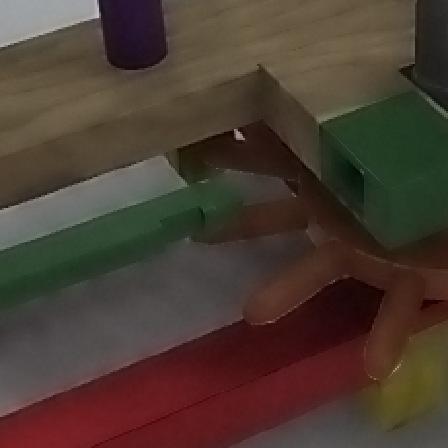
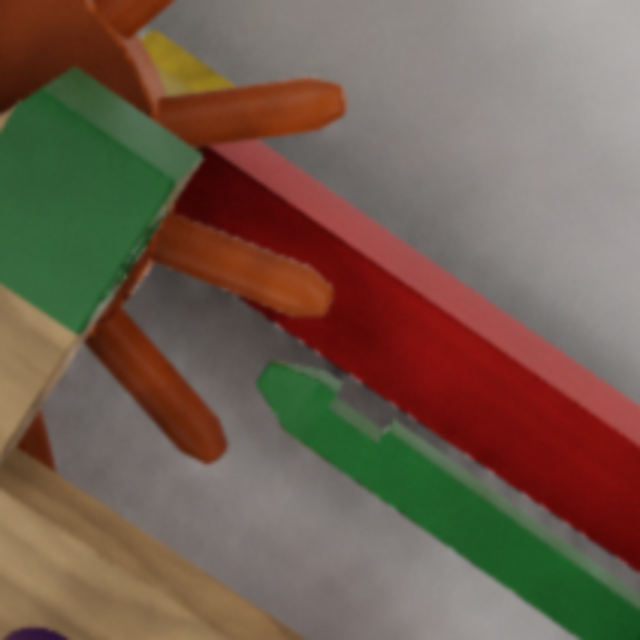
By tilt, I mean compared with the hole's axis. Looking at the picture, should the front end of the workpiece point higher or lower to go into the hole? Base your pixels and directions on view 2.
lower
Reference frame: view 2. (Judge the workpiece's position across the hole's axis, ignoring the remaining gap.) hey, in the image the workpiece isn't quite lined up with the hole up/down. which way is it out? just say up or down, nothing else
down
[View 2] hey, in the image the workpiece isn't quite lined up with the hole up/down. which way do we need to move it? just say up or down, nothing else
up
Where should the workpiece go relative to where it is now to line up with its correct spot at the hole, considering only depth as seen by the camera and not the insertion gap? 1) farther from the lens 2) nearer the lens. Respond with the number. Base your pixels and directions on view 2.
1
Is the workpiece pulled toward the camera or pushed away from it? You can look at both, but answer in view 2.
pulled
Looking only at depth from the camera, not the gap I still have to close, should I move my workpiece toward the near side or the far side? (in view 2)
Toward the far side.
